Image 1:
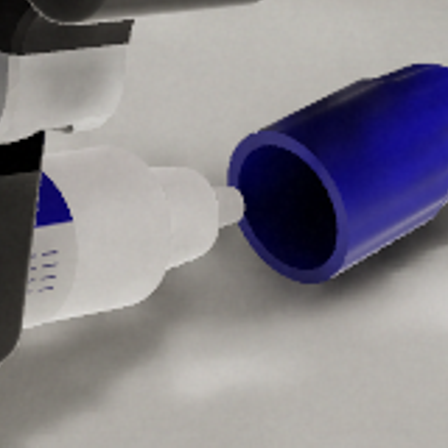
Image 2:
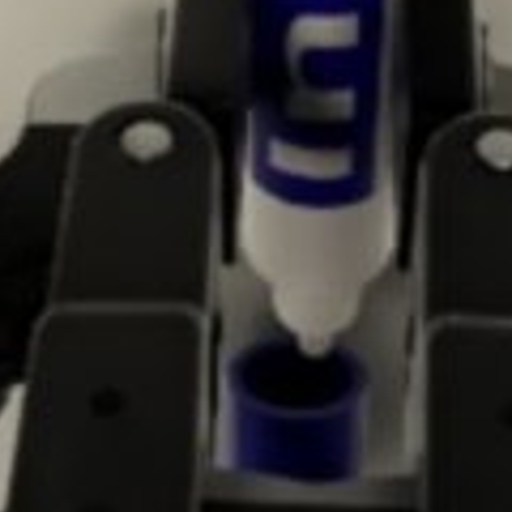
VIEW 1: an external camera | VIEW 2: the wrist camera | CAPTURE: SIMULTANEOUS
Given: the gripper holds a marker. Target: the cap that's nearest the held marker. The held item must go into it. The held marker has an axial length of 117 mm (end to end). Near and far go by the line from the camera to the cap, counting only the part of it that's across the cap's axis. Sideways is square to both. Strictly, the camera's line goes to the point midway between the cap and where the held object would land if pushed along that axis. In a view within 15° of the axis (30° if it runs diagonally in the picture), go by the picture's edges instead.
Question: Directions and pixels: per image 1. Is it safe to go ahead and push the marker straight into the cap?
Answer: No. Tilt the marker's back end 13 deg down in the image and 9 deg away from the camera, pivoting on its leading end. Move the marker 3 mm down in the image. Then guide it straight in.
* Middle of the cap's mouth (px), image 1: (287, 207)
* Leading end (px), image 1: (231, 204)
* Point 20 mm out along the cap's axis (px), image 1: (160, 277)
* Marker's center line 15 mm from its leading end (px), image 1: (135, 221)
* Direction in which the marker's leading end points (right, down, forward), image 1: [0.62, -0.07, 0.78]
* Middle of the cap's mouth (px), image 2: (297, 375)
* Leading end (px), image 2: (314, 343)
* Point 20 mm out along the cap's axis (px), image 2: (301, 241)
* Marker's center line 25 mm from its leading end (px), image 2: (319, 202)
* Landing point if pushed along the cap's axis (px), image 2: (313, 387)
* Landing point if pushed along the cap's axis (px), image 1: (272, 182)

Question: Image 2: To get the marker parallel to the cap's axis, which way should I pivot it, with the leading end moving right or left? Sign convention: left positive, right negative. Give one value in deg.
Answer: 0
